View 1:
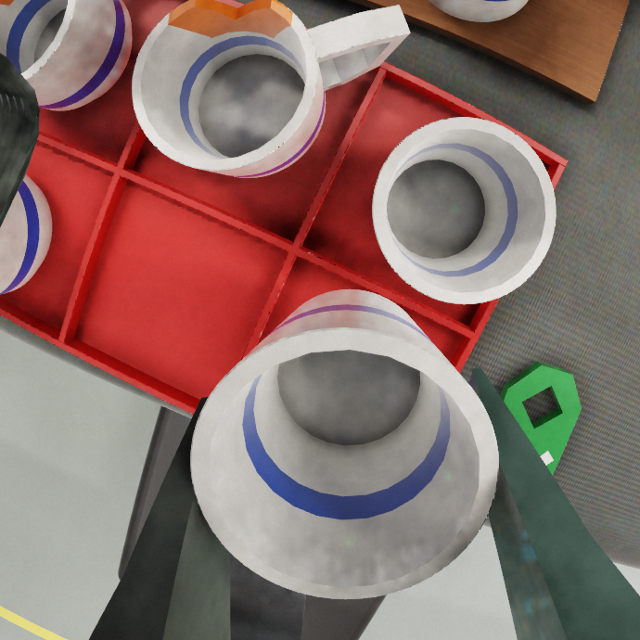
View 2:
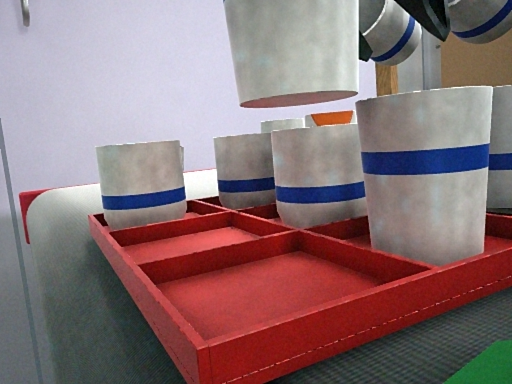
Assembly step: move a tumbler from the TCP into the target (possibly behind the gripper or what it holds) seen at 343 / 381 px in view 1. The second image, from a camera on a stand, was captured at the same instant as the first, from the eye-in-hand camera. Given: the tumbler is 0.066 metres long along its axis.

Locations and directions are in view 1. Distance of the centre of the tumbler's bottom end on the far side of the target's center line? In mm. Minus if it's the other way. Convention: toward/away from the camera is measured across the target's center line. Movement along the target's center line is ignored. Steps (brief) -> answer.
View 1: leading end at x=349, y=366, target at x=343, y=381
View 2: leading end at x=297, y=100, target at x=267, y=266
Let g be the gap along the axis, d the offset away from view 1's camera, and s the offset to the right in view 1
s ≈ 1.9 mm
In view 1 it looks -4.2 mm out along the axis: 0.32 g + 0.95 d - 0.01 s = -4.2
In view 2 it looks 59.7 mm out along the axis: 0.95 g - 0.24 d - 0.19 s = 59.7
Solving: g = 57.2 mm, d = -23.7 mm
Answer: -23.7

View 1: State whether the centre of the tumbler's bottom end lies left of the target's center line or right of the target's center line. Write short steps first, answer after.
Leading end at x=349, y=366, target at x=343, y=381
Gap along the axis ≈ 57.1 mm
Pushed straight in, it lands at x=349, y=322
Its miss has a component of 4.9 px right
Scale that way ≈ 2.57 px/mm
Offset = 4.9 / 2.57 = 1.9 mm
Answer: right

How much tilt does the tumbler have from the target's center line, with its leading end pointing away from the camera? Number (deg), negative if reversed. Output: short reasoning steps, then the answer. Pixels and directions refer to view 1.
If it were straight, the tumbler would be seen about 17° from end-on
It's seen about 17° from end-on
Its back end leans 17 - 17 = 0°
Answer: 0
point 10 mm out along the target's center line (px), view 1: x=342, y=390
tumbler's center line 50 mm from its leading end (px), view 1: x=345, y=442
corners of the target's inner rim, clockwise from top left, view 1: x=295, y=254, x=471, y=338, x=385, y=491, x=222, y=421
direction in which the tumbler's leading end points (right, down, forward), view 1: [-0.01, -0.25, 0.97]
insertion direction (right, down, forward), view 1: [-0.02, -0.25, 0.97]
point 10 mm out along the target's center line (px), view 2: x=265, y=238
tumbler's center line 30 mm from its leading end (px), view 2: x=291, y=17
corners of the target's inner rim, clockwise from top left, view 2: x=136, y=264, x=298, y=230, x=433, y=268, x=203, y=341
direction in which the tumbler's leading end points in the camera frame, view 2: [0.09, 0.99, 0.11]
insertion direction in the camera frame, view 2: [0.08, 0.99, 0.13]
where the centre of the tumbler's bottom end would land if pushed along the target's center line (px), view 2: x=308, y=249

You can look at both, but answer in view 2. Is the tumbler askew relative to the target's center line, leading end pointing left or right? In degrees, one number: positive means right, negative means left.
0

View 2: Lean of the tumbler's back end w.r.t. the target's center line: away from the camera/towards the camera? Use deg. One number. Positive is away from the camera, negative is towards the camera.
+1
